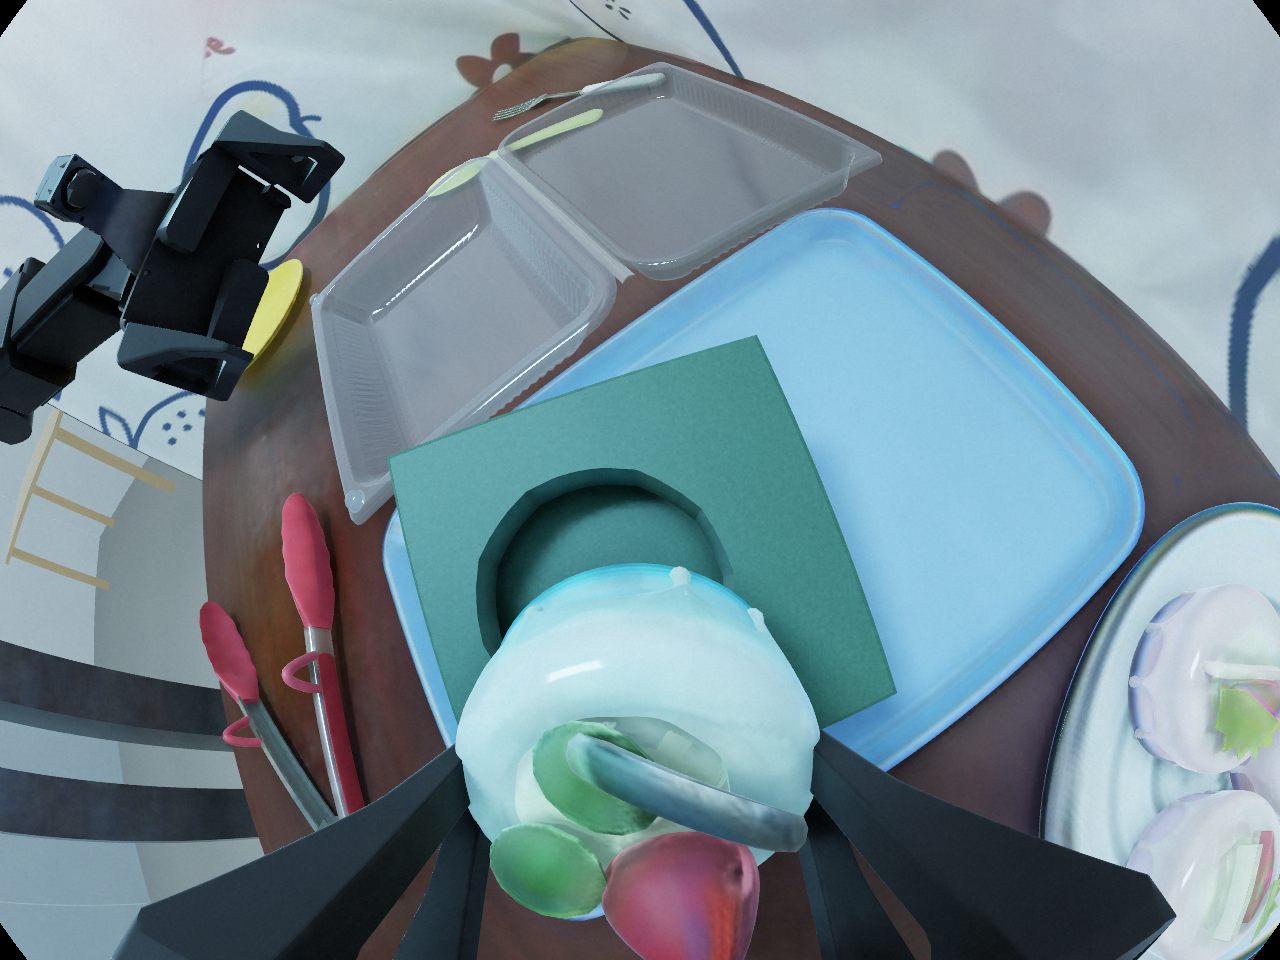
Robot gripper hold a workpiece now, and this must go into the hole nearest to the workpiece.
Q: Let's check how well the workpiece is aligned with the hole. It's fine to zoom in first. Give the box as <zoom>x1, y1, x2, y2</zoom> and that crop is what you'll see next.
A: <zoom>270, 230, 980, 940</zoom>
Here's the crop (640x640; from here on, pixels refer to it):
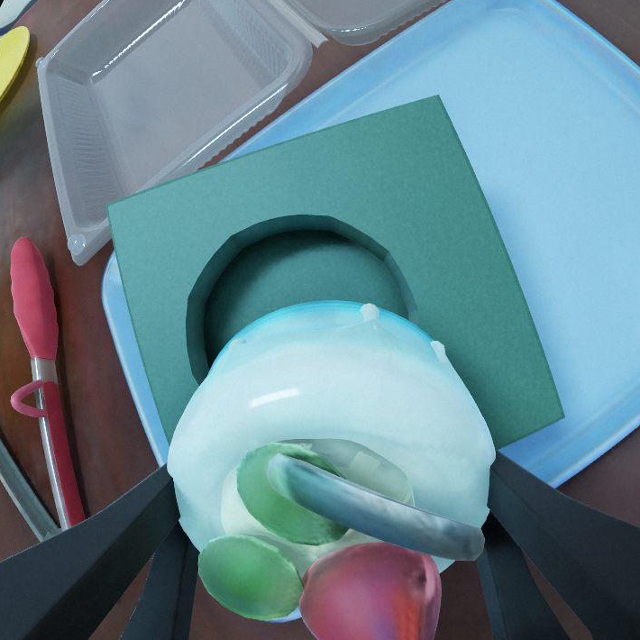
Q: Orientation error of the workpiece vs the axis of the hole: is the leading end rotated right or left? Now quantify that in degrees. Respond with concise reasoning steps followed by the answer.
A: Leading end at (331, 423)
50 mm back along its center line: (332, 577)
If it were straight, that would be at (327, 477)
The difference has a component of 4.6 px right
At about 6.39 px/mm, that's 4.6 / 6.39 = 0.7 mm
Its tail end leans asin(0.7 / 50) = 1° that way, so its leading end points left
Answer: 1 degree left
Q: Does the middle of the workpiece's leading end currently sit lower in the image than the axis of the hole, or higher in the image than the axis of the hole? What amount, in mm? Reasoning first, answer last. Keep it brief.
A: Leading end at (331, 423), hole at (299, 329)
Gap along the axis ≈ 17.2 mm
Pushed straight in, it lands at (332, 413)
Its miss has a component of 83.9 px toward the bottom of the picture
Scale that way ≈ 3.44 px/mm
Offset = 83.9 / 3.44 = 24.4 mm
Answer: 24.4 mm lower
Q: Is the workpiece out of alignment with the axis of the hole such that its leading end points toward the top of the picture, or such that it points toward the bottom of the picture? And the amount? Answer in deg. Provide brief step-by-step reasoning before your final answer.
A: Leading end at (331, 423)
50 mm back along its center line: (332, 577)
If it were straight, that would be at (327, 477)
The difference has a component of 109.7 px toward the bottom of the picture
At about 5.52 px/mm, that's 109.7 / 5.52 = 19.9 mm
Its tail end leans asin(19.9 / 50) = 23° that way, so its leading end points toward the top of the picture
Answer: 23 degrees up
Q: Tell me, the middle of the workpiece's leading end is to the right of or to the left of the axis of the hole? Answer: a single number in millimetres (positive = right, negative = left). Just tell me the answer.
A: 9.6
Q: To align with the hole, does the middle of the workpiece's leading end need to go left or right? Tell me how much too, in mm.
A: 9.6 mm left
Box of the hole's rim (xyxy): [186, 214, 418, 445]
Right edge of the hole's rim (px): (420, 328)
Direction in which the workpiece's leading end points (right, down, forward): [0.00, -0.17, 0.99]
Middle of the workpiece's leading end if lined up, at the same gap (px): (294, 327)
